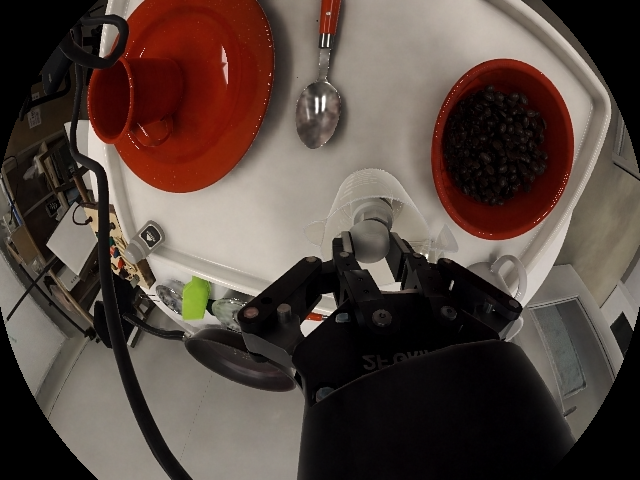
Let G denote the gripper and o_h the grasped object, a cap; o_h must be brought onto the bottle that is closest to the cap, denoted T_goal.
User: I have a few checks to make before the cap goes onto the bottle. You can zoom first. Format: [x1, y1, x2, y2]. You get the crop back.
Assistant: [310, 190, 410, 290]
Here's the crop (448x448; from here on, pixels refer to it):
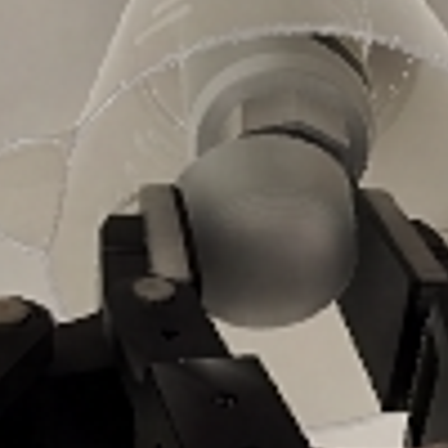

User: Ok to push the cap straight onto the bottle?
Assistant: No. Tilt the cap's rear end 5.7 degrees to the left and 6.0 degrees toward the viewer, pivoting on its leading end. Shift the cap 4.9 mm to the right. Then slide it straight on.

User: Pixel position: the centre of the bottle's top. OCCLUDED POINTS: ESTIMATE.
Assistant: (285, 186)

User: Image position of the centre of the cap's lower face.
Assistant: (259, 212)

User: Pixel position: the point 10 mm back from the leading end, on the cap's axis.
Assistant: (267, 252)

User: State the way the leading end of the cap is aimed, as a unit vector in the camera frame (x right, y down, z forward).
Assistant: [0.03, -0.65, 0.76]

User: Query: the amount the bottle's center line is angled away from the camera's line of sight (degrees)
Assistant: 33.6

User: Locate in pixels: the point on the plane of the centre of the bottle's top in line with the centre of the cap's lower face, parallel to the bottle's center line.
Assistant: (258, 191)
